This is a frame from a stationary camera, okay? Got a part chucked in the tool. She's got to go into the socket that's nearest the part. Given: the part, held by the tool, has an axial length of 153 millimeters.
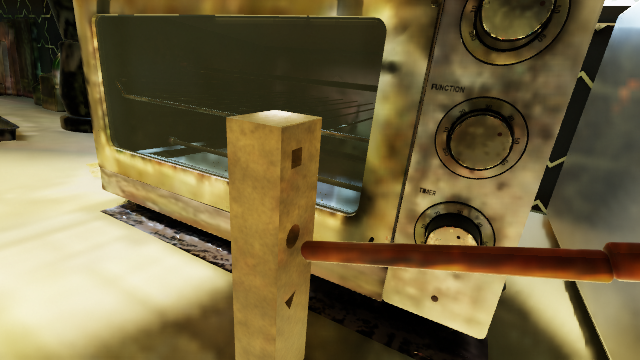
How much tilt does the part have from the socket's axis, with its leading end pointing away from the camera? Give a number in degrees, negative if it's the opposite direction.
12
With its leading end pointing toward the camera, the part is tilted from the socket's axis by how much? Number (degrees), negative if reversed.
-12
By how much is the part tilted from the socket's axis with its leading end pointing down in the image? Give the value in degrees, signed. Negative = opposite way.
14
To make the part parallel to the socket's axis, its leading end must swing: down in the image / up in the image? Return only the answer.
Up
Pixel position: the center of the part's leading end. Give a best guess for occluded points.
(304, 250)
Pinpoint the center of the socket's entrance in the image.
(293, 236)
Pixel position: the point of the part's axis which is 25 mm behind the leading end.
(354, 252)
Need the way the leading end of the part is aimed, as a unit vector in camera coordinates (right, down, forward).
[-0.85, 0.09, 0.51]
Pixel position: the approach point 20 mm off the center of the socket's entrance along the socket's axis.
(331, 249)
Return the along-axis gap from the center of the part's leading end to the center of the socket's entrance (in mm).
8.3 mm
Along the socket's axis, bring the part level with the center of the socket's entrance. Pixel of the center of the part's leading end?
(289, 244)
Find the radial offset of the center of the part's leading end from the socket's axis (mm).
4.2 mm
